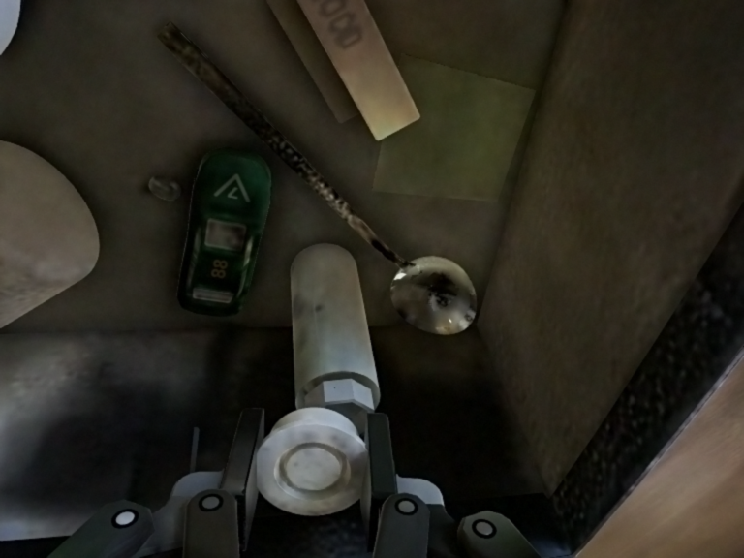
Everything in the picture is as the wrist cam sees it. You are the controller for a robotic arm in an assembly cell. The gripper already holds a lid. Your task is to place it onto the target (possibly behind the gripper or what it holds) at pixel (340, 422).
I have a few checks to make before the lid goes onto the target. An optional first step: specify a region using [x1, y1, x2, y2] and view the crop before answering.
[200, 300, 420, 520]
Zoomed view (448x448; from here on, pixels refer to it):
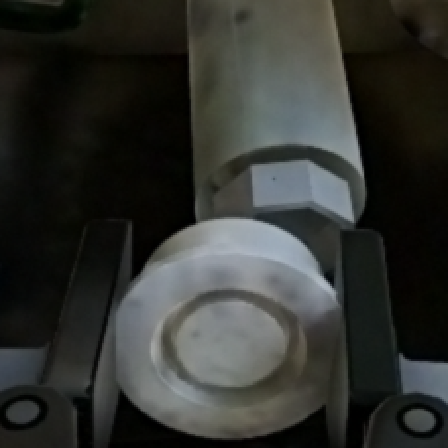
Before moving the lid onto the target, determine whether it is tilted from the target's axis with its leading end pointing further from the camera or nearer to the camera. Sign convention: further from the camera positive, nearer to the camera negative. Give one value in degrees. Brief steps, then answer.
If it were straight, the lid would be seen about 54° from end-on
It's seen about 41° from end-on
Its tail end leans 54 - 41 = 13° nearer to the camera, so its leading end points further from the camera
Answer: 13
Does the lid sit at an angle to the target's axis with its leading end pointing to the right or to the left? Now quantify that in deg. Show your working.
Leading end at [233, 292]
10 mm back along its center line: [230, 339]
If it were straight, that would be at [237, 349]
The difference has a component of 5.6 px to the left
At about 6.91 px/mm, that's 5.6 / 6.91 = 0.8 mm
Its tail end leans asin(0.8 / 10) = 5° that way, so its leading end points to the right
Answer: 5° right
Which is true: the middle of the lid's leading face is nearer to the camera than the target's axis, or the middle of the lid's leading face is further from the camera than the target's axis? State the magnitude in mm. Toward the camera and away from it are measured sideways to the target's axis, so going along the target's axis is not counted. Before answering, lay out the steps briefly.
Leading end at [233, 292], target at [286, 249]
Gap along the axis ≈ 6.0 mm
Pushed straight on, it lands at [231, 260]
Its miss has a component of 4.8 px further from the camera
Scale that way ≈ 4.02 px/mm
Offset = 4.8 / 4.02 = 1.2 mm
Answer: 1.2 mm further
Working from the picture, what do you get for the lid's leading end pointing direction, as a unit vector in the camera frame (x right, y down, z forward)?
[-0.04, -0.43, 0.90]
